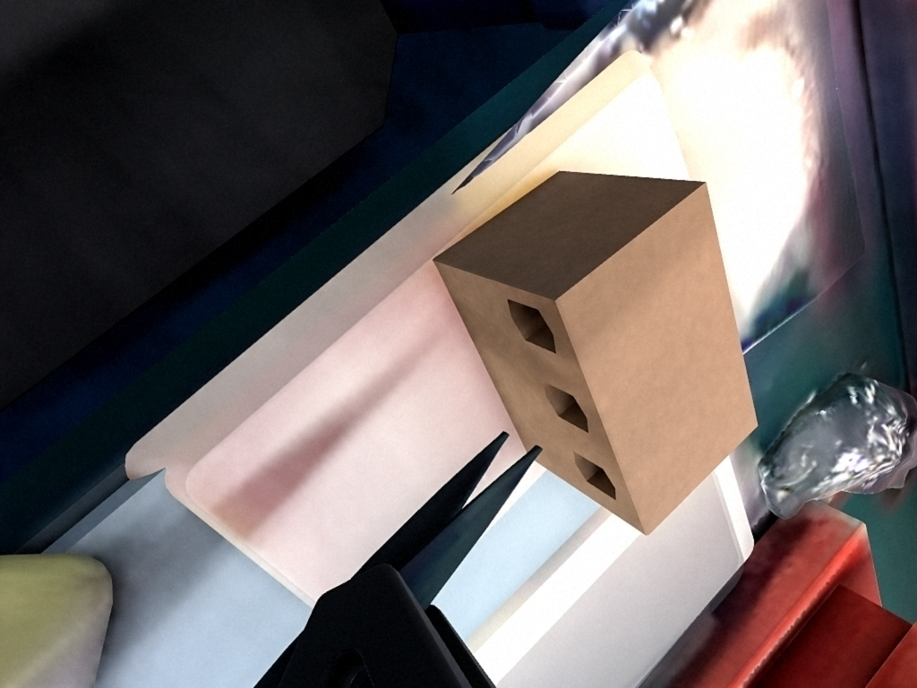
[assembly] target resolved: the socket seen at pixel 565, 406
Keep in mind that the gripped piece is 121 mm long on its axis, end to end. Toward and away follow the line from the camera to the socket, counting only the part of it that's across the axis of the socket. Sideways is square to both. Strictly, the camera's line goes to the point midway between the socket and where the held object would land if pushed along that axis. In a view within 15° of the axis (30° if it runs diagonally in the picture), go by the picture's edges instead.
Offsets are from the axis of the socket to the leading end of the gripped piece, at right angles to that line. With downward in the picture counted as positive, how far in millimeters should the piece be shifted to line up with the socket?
+0.7 mm
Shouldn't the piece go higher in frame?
No
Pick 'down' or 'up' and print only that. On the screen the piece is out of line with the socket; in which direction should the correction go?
down
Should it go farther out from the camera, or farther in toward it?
Farther out from the camera, 9.0 mm.
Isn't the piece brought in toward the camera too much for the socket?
Yes
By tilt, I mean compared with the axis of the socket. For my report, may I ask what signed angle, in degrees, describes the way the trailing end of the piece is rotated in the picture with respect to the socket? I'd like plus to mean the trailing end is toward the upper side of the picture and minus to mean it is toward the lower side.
-8.1°
